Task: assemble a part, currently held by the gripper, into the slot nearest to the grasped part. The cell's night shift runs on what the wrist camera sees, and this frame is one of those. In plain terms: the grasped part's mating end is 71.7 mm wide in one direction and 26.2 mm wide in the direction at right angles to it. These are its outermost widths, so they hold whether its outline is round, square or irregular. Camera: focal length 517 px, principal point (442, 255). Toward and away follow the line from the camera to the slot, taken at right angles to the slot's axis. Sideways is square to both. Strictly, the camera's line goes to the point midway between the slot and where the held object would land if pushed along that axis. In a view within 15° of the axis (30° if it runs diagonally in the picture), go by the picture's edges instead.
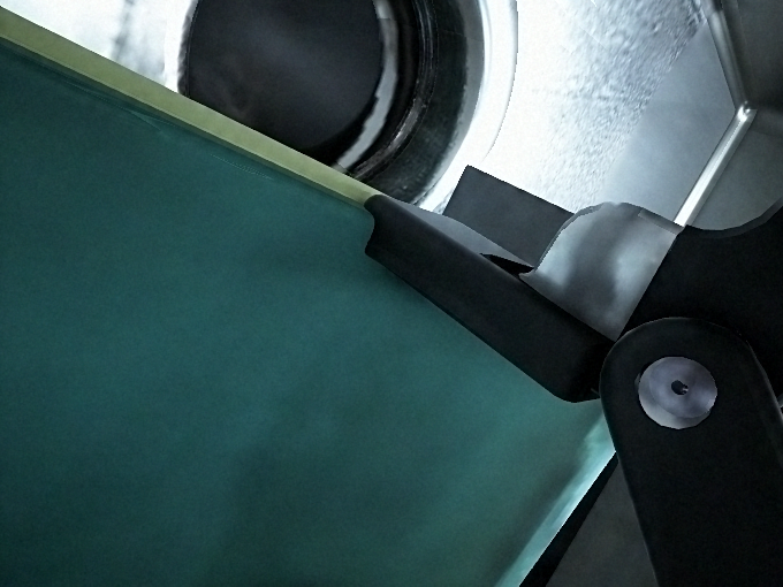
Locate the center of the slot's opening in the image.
(550, 472)
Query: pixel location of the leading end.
(556, 450)
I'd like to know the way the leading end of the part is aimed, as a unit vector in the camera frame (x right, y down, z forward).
[0.77, 0.34, 0.54]
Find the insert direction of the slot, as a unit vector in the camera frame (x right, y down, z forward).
[0.60, 0.17, 0.78]
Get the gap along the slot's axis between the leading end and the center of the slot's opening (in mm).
17.9
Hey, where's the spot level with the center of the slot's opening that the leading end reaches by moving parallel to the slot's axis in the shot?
(585, 442)
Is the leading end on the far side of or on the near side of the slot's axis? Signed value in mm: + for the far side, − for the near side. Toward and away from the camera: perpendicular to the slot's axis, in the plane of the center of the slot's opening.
-12.9
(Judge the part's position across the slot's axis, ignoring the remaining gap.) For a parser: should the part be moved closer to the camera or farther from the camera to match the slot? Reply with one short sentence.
It should be moved farther from the camera.
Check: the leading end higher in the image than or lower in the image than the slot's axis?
Higher
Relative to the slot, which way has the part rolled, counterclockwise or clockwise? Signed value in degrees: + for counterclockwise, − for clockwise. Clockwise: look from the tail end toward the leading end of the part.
-4
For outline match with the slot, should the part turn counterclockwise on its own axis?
Yes
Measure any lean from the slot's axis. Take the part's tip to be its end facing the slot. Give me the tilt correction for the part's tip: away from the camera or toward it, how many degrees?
Away from the camera, 10°
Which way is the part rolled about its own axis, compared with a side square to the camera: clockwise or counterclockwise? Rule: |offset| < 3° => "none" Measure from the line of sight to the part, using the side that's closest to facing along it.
Clockwise
